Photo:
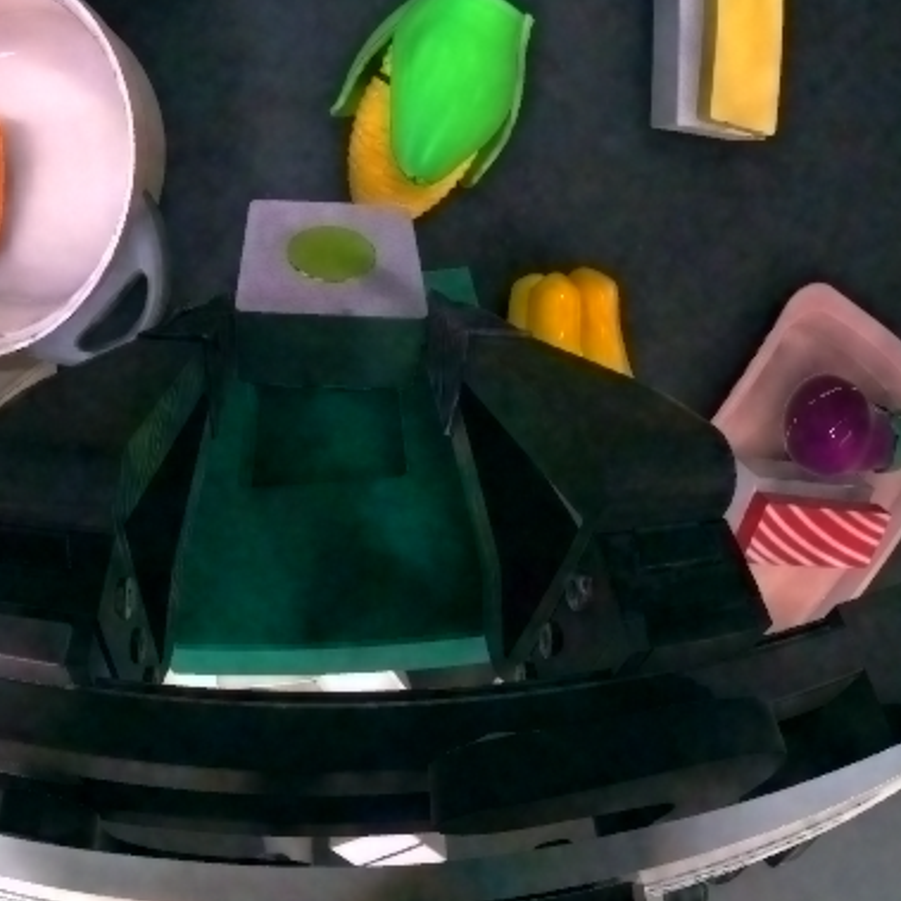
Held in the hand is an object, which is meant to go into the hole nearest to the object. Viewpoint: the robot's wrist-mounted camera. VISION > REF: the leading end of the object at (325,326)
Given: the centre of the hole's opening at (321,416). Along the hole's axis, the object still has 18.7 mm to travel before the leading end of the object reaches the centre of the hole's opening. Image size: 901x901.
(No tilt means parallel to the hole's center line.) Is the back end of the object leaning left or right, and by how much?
Right, 10.4°

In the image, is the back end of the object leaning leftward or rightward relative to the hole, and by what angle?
Rightward, 10.4°

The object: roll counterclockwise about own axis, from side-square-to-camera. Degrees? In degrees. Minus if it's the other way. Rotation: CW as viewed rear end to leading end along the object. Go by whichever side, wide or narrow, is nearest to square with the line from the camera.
+3.5

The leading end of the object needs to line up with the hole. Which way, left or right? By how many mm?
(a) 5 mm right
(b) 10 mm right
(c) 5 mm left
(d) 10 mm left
c

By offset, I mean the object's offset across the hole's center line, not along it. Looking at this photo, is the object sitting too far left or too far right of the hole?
It's sitting too far right.

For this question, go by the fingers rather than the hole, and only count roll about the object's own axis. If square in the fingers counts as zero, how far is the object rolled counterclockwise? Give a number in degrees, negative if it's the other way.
-0.9

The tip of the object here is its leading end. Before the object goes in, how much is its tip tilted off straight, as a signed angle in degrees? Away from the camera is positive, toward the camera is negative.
+3.9°

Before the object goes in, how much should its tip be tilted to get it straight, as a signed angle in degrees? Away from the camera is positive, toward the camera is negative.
-3.9°

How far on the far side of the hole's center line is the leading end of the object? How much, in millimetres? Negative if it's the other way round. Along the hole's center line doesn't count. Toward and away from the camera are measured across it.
+10

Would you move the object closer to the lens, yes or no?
Yes

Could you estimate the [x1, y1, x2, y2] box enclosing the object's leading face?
[236, 270, 413, 391]

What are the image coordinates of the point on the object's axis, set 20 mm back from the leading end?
(331,257)

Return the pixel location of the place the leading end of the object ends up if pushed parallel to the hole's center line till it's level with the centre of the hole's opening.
(335,382)
